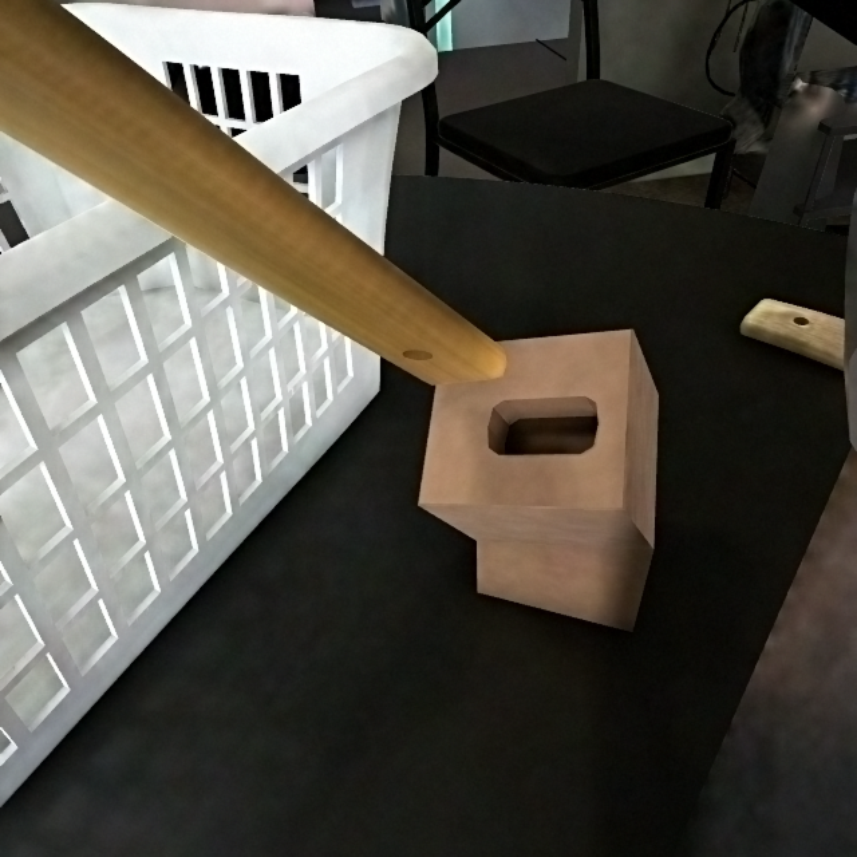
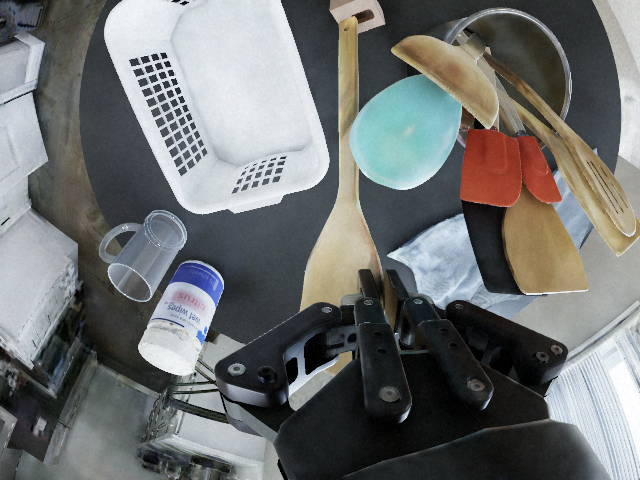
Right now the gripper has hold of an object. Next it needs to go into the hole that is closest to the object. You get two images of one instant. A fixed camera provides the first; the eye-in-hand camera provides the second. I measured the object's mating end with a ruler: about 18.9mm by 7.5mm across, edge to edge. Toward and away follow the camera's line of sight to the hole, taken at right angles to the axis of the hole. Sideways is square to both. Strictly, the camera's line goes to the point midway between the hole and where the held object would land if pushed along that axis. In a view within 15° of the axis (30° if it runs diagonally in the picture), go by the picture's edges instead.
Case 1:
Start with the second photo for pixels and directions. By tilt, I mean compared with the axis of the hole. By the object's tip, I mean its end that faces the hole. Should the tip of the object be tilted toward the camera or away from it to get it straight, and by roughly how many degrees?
Away from the camera, 8°

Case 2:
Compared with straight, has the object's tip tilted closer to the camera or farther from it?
Closer to the camera.

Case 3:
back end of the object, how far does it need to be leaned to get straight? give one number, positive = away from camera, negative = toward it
-8°

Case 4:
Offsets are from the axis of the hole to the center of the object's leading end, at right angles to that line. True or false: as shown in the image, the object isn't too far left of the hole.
False

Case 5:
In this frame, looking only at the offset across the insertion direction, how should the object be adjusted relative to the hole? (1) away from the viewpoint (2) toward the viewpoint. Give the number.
1

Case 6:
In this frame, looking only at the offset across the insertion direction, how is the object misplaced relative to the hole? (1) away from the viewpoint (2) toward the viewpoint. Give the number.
2

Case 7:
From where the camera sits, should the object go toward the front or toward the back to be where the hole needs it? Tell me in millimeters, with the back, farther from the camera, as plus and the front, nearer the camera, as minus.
+2.3 mm
